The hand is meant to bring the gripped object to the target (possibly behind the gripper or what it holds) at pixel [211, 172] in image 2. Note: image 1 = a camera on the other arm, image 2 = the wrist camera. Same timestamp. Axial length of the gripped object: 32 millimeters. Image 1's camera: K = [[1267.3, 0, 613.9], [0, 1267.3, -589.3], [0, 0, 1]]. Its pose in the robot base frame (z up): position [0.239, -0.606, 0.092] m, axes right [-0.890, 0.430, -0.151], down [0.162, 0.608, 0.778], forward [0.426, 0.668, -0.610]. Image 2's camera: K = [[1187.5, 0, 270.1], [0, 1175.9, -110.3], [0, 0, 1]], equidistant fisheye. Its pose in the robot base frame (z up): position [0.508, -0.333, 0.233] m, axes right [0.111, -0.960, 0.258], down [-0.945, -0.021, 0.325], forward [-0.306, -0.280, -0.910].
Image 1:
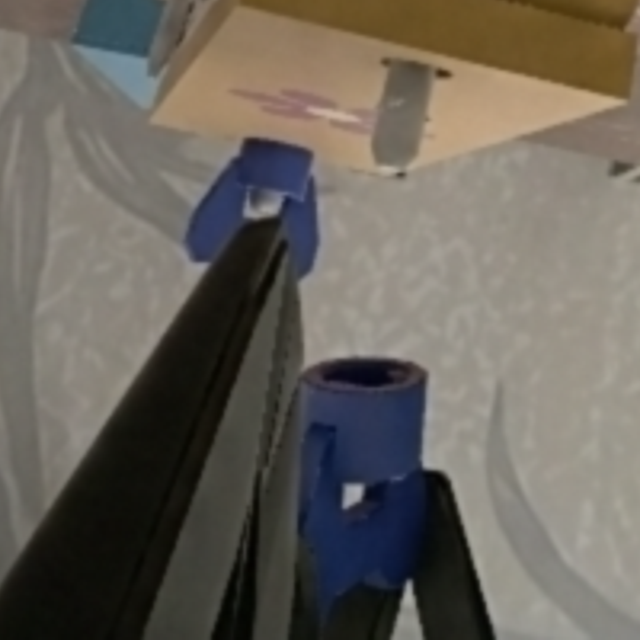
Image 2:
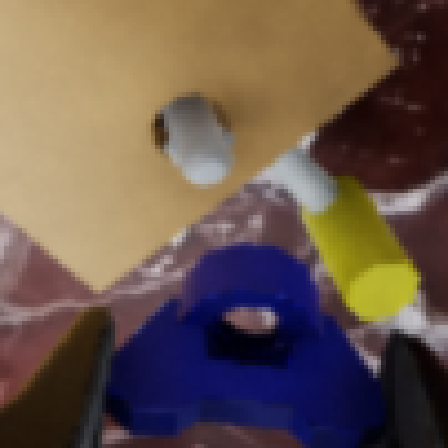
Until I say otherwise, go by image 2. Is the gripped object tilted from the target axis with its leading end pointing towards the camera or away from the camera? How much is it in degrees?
away, 7 deg
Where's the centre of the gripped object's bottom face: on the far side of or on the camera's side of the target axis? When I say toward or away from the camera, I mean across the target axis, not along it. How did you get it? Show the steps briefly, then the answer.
Image 2: leading end at (249, 296), target at (211, 172)
Image 1: leading end at (365, 371), target at (390, 169)
Let g be the gap along the axis, d the offset away from image 2's camera, and s the offset to the right in image 2
s ≈ -1.8 mm
In image 2 it looks 20.3 mm out along the axis: 0.58 g + 0.82 d + 0.01 s = 20.3
In image 1 it looks 29.4 mm out along the axis: 0.99 g - 0.09 d - 0.05 s = 29.4
Solving: g = 29.9 mm, d = 3.6 mm
Answer: far side
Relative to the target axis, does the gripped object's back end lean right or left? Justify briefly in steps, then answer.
Leading end at (249, 296)
30 mm back along its center line: (245, 427)
If it were straight, that would be at (304, 428)
The difference has a component of 54.3 px left
At about 7.46 px/mm, that's 54.3 / 7.46 = 7.3 mm
Its back end leans asin(7.3 / 30) = 14° that way, so its leading end points right
Answer: left
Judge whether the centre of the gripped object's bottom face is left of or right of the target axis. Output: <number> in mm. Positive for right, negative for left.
-1.8
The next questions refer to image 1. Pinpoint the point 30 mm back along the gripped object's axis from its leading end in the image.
(344, 600)
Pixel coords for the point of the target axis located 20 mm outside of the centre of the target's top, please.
(360, 298)
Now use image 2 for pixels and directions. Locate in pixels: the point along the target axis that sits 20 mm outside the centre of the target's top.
(238, 238)
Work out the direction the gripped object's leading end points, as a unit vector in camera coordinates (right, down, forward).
[0.01, -0.30, 0.95]
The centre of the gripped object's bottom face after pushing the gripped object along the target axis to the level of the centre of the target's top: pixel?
(208, 193)
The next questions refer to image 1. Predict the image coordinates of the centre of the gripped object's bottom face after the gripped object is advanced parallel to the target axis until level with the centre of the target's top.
(409, 171)
